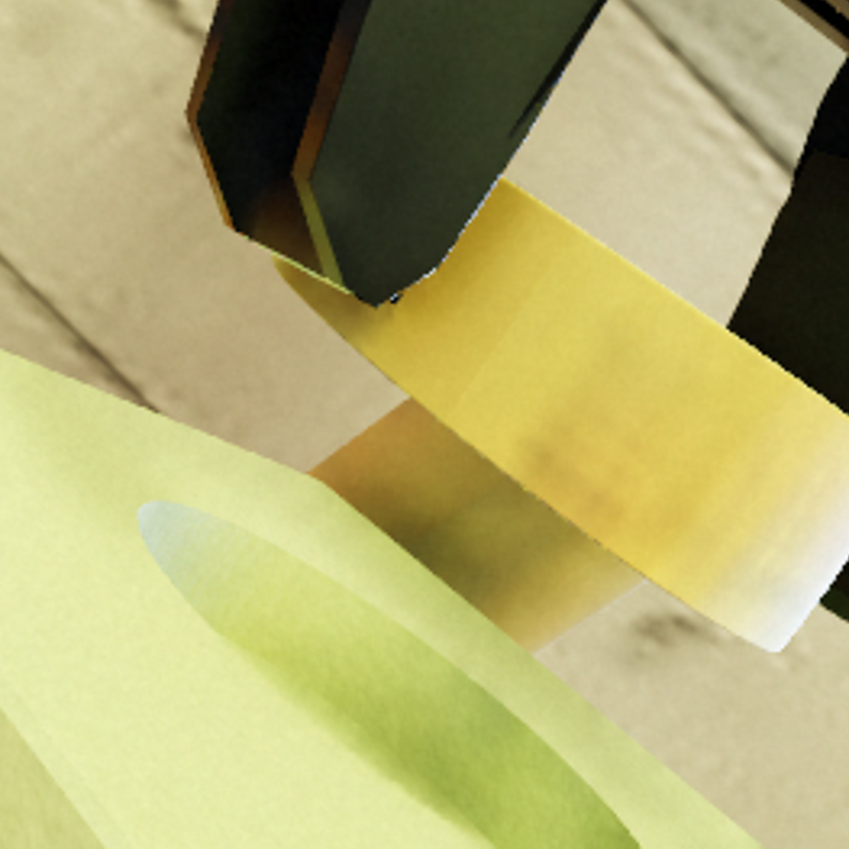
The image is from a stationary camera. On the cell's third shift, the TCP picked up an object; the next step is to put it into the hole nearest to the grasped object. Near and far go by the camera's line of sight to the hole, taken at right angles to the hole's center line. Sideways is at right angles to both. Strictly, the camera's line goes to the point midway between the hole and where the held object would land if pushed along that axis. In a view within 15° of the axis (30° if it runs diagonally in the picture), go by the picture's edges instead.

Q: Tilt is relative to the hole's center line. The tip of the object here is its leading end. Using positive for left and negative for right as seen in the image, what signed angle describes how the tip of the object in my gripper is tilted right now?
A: 6°
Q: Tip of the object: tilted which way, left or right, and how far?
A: 6° to the left
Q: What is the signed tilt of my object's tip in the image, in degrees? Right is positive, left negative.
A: -6°
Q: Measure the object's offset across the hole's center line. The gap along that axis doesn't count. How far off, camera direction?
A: 5 mm too close to the camera.
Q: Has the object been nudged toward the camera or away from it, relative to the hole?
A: Toward it
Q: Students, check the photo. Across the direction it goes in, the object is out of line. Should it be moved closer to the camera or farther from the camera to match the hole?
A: Farther
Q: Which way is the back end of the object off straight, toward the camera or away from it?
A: Toward the camera, by 2°.
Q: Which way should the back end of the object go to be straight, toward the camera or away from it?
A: Away from the camera, by 2°.
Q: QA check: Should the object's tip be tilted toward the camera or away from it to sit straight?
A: The tip should be tilted 2° toward the camera.
